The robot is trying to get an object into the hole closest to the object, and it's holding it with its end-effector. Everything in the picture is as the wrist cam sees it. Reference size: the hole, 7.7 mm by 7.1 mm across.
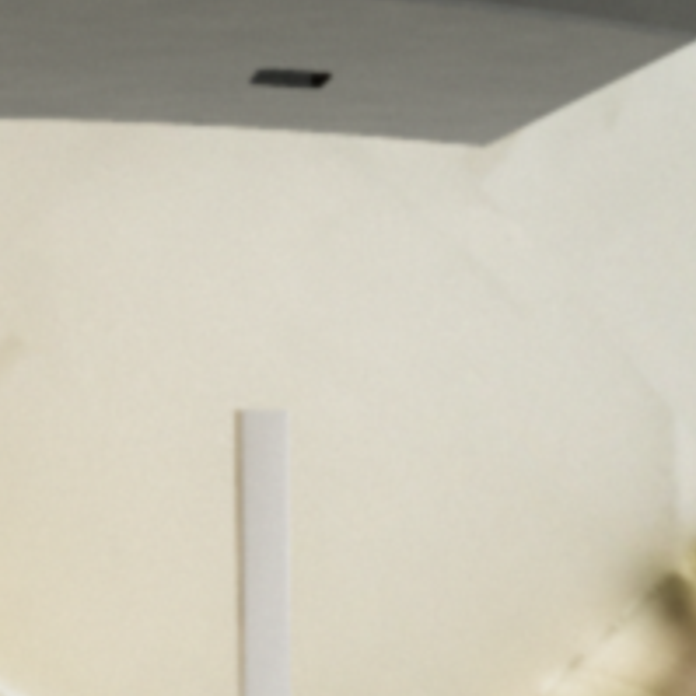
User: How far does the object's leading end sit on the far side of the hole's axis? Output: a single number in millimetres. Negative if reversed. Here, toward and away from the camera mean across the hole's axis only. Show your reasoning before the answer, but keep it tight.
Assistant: Leading end at (261, 409), hole at (290, 78)
Gap along the axis ≈ 34.3 mm
Pushed straight in, it lands at (268, 94)
Its miss has a component of 16.3 px to the far side
Scale that way ≈ 2.22 px/mm
Offset = 16.3 / 2.22 = 7.3 mm
Answer: 7.3

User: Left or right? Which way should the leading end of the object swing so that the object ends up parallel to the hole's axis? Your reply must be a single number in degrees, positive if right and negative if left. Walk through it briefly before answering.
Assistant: Leading end at (261, 409)
20 mm back along its center line: (262, 596)
If it were straight, that would be at (256, 596)
The difference has a component of 6.3 px right
At about 9.31 px/mm, that's 6.3 / 9.31 = 0.7 mm
Its tail end leans asin(0.7 / 20) = 2° that way, so its leading end points left
Answer: 2

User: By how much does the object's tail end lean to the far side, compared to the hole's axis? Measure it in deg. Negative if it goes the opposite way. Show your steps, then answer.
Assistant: If it were straight, the object would be seen about 90° from end-on
It's seen about 90° from end-on
Its tail end leans 90 - 90 = 0°
Answer: 0
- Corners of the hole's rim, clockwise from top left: (259, 68), (335, 73), (319, 89), (246, 84)
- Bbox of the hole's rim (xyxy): [246, 68, 335, 89]
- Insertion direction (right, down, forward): [0.02, -0.99, -0.15]
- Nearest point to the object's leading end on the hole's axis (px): (282, 409)
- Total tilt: 2°
